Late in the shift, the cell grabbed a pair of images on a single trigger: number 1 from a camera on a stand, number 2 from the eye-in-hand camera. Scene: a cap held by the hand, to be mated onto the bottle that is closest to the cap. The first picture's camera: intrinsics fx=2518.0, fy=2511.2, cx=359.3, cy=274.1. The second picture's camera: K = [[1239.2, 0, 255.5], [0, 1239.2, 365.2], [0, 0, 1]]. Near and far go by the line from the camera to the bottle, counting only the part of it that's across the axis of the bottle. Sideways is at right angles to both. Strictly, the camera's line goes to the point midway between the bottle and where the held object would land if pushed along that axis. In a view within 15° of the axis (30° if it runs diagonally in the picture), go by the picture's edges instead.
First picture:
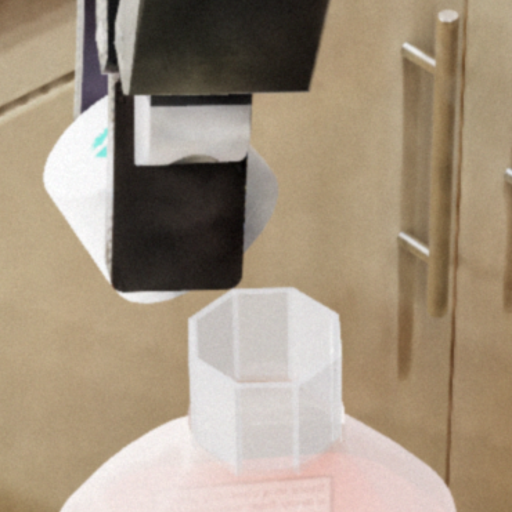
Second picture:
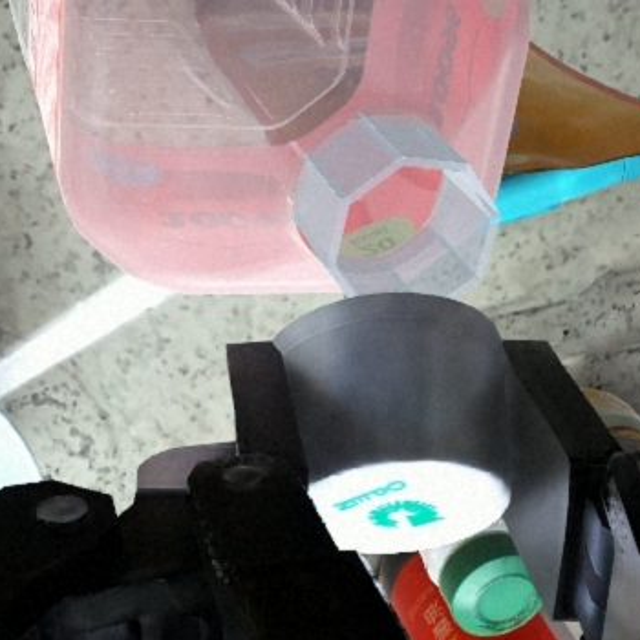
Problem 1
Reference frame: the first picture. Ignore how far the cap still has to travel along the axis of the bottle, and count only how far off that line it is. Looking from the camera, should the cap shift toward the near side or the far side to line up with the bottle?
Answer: Near side
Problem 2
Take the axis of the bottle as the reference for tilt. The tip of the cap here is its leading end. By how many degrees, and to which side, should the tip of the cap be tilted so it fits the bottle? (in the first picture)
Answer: 31° to the left
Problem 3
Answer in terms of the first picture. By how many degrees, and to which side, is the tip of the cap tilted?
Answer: 31° to the right
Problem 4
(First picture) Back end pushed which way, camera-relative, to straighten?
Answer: Toward the camera.
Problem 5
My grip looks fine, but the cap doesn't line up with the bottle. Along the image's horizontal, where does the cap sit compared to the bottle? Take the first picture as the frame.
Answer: To the left of it.
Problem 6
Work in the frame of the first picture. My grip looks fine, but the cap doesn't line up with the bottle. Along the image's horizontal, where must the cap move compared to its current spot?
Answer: To the right of it.
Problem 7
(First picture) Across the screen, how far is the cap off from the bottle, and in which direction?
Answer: 10.9 mm to the left
